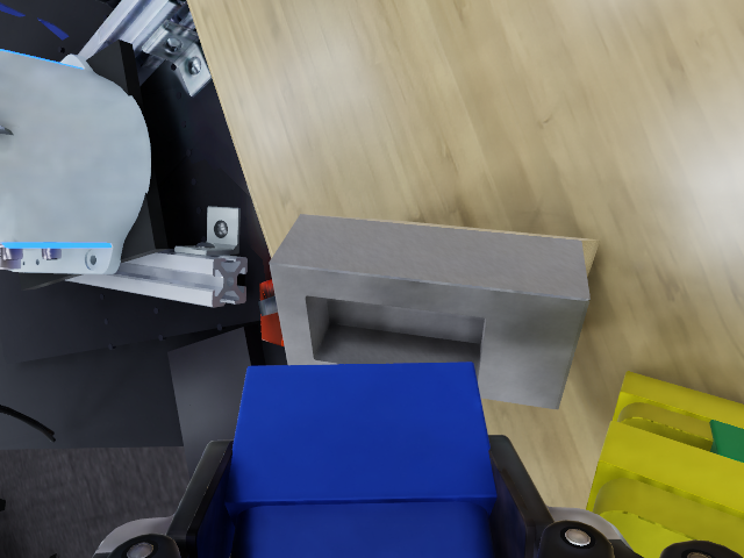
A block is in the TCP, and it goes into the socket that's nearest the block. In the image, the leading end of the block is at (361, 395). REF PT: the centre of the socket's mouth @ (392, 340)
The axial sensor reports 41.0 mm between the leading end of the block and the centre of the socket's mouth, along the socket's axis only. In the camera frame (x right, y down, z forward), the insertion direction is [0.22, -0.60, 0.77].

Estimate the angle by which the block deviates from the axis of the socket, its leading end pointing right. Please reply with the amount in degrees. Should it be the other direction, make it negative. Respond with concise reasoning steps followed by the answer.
Leading end at (361, 395)
30 mm back along its center line: (362, 494)
If it were straight, that would be at (333, 485)
The difference has a component of 30.3 px right
At about 3.92 px/mm, that's 30.3 / 3.92 = 7.7 mm
Its tail end leans asin(7.7 / 30) = 15° that way, so its leading end points left
Answer: -15

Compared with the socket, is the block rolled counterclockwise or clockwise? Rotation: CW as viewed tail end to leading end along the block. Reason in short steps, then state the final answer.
Across its leading end, its midline runs from (255, 397) to (467, 393)
Matched to the socket, that would run from (256, 399) to (467, 390)
So it's rolled about 2° clockwise
Answer: clockwise

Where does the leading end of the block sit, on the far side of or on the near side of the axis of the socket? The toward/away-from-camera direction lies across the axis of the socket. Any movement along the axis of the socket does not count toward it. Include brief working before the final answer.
Leading end at (361, 395), socket at (392, 340)
Gap along the axis ≈ 41.0 mm
Pushed straight in, it lands at (389, 307)
Its miss has a component of 31.1 px to the near side
Scale that way ≈ 1.97 px/mm
Offset = 31.1 / 1.97 = 15.8 mm
Answer: near side

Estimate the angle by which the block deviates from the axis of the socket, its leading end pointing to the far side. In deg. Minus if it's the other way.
-3

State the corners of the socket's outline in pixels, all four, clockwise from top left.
(304, 295), (486, 318), (477, 384), (313, 359)

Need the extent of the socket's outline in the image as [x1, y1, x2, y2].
[304, 295, 486, 384]

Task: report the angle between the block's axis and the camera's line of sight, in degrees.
56

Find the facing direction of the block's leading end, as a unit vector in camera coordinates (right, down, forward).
[-0.02, -0.69, 0.72]

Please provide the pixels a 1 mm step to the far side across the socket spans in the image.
1.9
